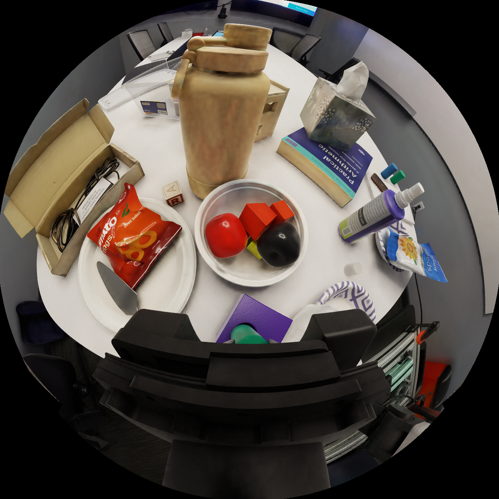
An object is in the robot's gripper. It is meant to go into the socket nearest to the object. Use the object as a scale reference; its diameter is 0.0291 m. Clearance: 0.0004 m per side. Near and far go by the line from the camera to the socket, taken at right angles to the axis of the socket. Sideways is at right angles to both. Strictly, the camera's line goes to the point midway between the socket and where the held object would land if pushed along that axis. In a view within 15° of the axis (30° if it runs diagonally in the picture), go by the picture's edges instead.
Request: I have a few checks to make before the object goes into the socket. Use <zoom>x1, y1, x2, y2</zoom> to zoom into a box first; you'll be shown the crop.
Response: <zoom>200, 270, 300, 370</zoom>
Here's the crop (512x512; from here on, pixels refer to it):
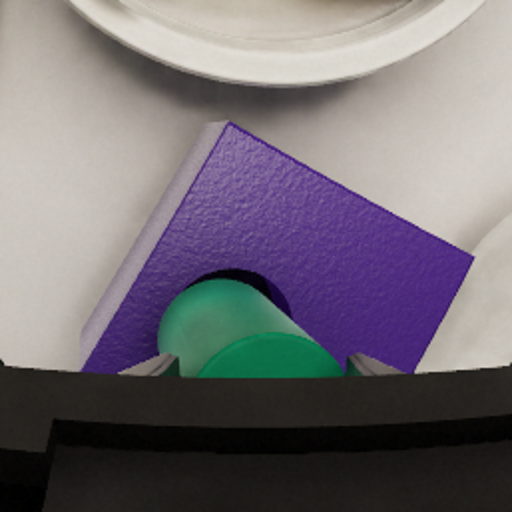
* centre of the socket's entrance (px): (230, 329)
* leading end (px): (219, 337)
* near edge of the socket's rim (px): (196, 278)
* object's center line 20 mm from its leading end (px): (233, 358)
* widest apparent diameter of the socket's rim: 126 px
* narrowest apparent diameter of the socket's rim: 118 px
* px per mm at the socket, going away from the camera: 4.0
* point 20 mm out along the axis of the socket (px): (244, 348)
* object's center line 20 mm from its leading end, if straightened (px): (232, 357)
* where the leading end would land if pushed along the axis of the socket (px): (218, 336)
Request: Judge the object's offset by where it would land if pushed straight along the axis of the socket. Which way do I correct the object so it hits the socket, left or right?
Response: right
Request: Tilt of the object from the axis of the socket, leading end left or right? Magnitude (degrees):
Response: 0°
